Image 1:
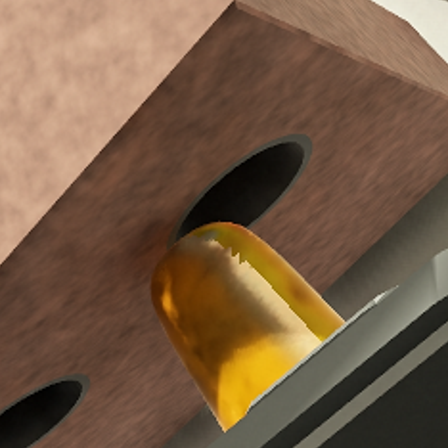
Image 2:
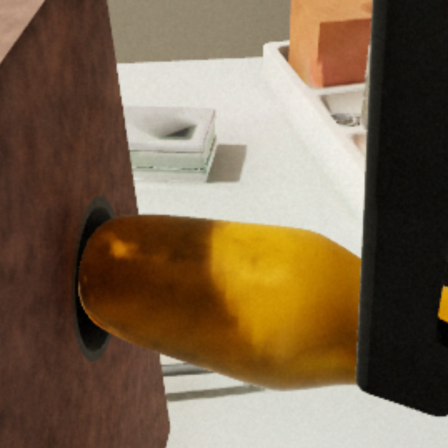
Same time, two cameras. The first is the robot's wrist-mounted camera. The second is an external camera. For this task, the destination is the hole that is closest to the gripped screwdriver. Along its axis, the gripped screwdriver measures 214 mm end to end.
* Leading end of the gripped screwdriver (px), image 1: (180, 243)
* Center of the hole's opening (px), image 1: (240, 200)
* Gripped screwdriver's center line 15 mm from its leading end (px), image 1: (242, 319)
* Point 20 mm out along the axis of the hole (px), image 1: (319, 295)
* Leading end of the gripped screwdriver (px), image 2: (85, 266)
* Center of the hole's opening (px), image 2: (98, 280)
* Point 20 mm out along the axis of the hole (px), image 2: (209, 288)
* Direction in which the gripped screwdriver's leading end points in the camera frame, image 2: [-0.97, -0.22, 0.06]
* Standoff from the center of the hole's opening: 1.7 mm
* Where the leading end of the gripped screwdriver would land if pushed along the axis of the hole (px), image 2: (75, 265)
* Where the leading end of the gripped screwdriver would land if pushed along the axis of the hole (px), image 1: (174, 234)
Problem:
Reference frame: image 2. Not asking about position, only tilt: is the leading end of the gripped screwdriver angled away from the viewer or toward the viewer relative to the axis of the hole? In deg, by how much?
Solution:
Toward, 3°
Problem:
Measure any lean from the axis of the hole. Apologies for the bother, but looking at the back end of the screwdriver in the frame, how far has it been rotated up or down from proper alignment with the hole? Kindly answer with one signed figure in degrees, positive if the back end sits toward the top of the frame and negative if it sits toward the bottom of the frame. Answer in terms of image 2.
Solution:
-8°
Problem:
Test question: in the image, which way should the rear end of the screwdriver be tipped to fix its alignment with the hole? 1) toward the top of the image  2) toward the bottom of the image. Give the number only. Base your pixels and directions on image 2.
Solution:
1
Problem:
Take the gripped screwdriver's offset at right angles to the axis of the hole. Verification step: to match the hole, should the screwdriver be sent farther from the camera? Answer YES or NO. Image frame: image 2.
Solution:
YES
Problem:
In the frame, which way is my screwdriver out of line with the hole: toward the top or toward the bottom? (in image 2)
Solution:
top
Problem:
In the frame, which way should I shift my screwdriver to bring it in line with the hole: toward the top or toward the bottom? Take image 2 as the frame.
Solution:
bottom
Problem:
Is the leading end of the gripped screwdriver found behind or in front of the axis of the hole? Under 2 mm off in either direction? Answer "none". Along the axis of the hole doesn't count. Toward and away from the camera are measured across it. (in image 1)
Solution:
In front
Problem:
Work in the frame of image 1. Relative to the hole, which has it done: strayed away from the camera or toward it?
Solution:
toward
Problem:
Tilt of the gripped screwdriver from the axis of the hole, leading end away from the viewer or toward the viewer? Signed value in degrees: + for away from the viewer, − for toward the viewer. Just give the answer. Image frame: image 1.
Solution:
-9
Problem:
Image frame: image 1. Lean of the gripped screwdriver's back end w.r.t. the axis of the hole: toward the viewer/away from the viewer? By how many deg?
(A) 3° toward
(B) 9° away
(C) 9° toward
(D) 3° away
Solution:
B
